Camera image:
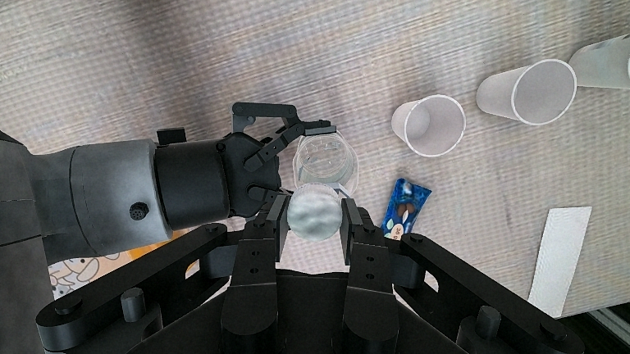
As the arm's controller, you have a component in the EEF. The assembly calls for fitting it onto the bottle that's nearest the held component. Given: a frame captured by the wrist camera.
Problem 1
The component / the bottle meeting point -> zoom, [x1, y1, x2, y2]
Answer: [250, 140, 380, 270]
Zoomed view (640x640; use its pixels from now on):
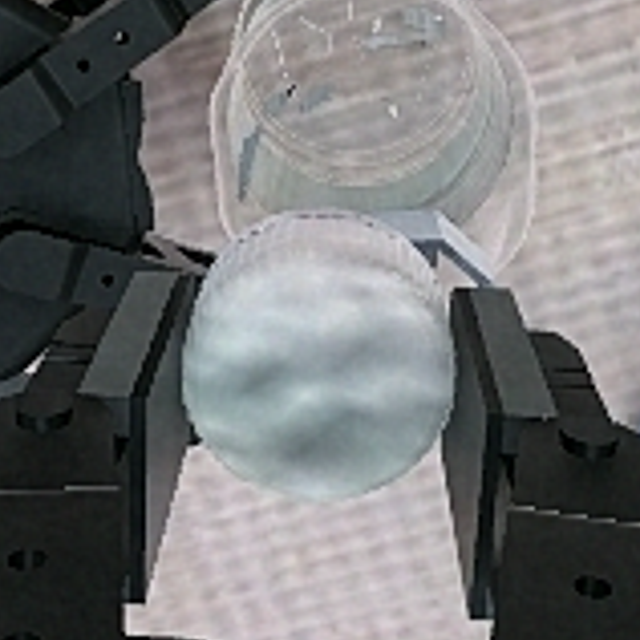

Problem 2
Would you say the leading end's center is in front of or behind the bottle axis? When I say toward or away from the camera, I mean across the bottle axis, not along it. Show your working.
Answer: Leading end at [321, 325], bottle at [406, 329]
Gap along the axis ≈ 5.6 mm
Pushed straight on, it lands at [320, 308]
Its miss has a component of 28.9 px toward the viewer
Scale that way ≈ 7.18 px/mm
Offset = 28.9 / 7.18 = 4.0 mm
Final answer: in front
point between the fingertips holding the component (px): [318, 377]
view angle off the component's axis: 23 degrees
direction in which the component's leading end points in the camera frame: [0.02, -0.29, 0.96]
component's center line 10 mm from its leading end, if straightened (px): [321, 358]
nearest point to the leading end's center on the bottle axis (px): [409, 347]
